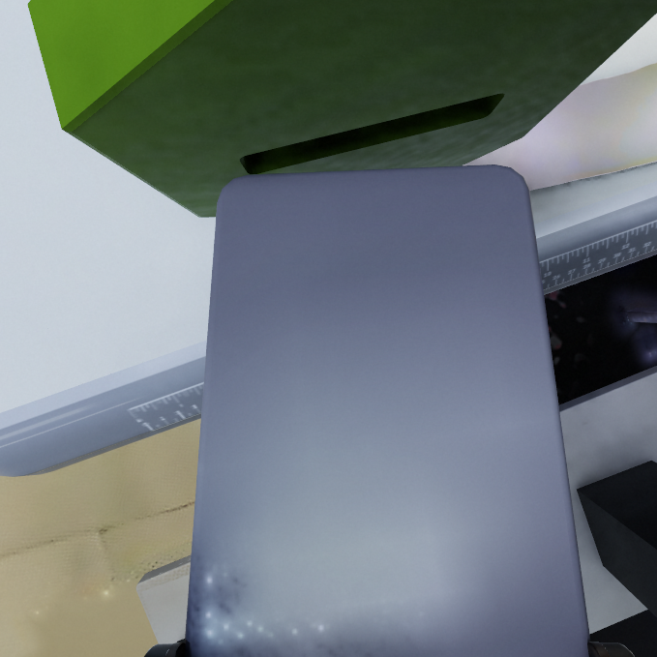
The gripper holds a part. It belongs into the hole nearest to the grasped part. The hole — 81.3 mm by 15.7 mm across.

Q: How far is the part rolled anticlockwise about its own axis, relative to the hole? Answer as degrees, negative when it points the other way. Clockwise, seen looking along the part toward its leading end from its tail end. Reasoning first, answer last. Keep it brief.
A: Across its leading end, its midline runs from [238, 185] to [505, 174]
Matched to the hole, that would run from [236, 181] to [503, 178]
So it's rolled about 3° anticlockwise
Answer: +3
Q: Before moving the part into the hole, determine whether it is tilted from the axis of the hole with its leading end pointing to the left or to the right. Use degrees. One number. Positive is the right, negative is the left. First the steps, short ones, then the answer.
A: Leading end at [369, 180]
50 mm back along its center line: [375, 367]
If it were straight, that would be at [415, 359]
The difference has a component of 37.4 px to the left
At about 3.93 px/mm, that's 37.4 / 3.93 = 9.5 mm
Its tail end leans asin(9.5 / 50) = 11° that way, so its leading end points to the right
Answer: +11
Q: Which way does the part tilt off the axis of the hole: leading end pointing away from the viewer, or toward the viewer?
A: away
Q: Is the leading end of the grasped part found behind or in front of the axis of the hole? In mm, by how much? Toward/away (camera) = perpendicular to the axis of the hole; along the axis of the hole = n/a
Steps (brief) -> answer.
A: Leading end at [369, 180], hole at [371, 135]
Gap along the axis ≈ 17.9 mm
Pushed straight in, it lands at [353, 114]
Its miss has a component of 25.8 px toward the viewer
Scale that way ≈ 1.46 px/mm
Offset = 25.8 / 1.46 = 17.7 mm
Answer: in front, 17.7 mm
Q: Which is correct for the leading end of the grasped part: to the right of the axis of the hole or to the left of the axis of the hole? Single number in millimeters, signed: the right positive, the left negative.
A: -3.7
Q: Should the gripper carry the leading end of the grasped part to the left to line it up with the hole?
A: no
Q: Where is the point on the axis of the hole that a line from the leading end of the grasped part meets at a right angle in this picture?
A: [386, 192]
